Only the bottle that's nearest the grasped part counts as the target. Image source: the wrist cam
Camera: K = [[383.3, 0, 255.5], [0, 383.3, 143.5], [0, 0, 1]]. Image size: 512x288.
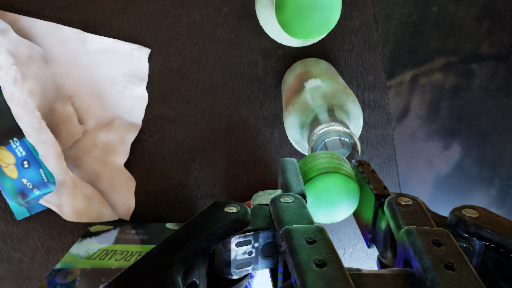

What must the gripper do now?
Tilt the grasped part's rear end 6° toward the camera, pivoting on its leading end. Shift the grasped part 8.6 mm right. Then slide it straight on.

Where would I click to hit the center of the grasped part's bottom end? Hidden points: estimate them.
[322, 175]

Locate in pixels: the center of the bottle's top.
[339, 166]

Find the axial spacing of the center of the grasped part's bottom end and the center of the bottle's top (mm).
4.5 mm

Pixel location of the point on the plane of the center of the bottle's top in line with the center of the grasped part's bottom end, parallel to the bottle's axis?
[321, 171]
